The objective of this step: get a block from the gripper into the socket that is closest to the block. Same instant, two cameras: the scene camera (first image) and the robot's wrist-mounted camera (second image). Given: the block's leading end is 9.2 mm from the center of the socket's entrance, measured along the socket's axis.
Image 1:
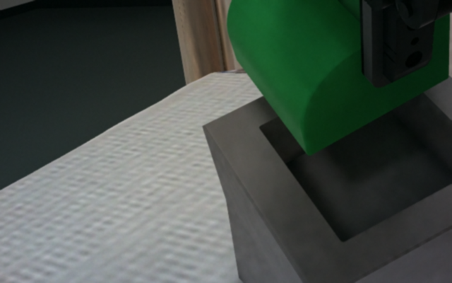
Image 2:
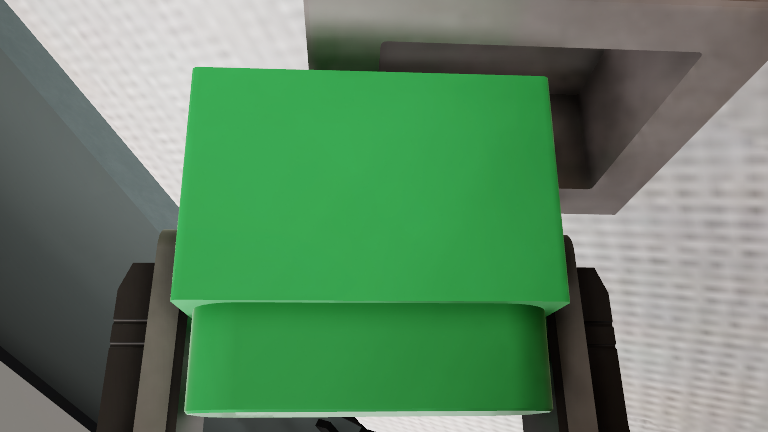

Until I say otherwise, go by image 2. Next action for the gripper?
Swing the block's rear end 4° nearer to the camera, pivoting on its leading end. Move the block 31.8 mm to the right and 12.0 mm further from the camera. Then slide it straight in.
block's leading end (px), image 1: (336, 67)
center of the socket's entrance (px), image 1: (368, 143)
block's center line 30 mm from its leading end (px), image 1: (327, 13)
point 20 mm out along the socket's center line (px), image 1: (367, 108)
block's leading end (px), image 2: (366, 146)
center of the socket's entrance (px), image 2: (507, 129)
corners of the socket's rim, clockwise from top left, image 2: (381, 41), (704, 52), (591, 189), (368, 184)
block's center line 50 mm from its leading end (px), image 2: (366, 383)
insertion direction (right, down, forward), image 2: [0.00, -0.92, 0.39]
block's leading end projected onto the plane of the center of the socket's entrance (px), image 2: (366, 110)
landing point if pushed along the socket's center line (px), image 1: (337, 82)
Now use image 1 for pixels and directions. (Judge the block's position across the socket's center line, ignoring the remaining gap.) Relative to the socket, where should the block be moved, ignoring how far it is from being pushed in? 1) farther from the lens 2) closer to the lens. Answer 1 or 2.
2
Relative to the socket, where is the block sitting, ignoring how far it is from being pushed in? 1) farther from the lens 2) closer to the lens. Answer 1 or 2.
1
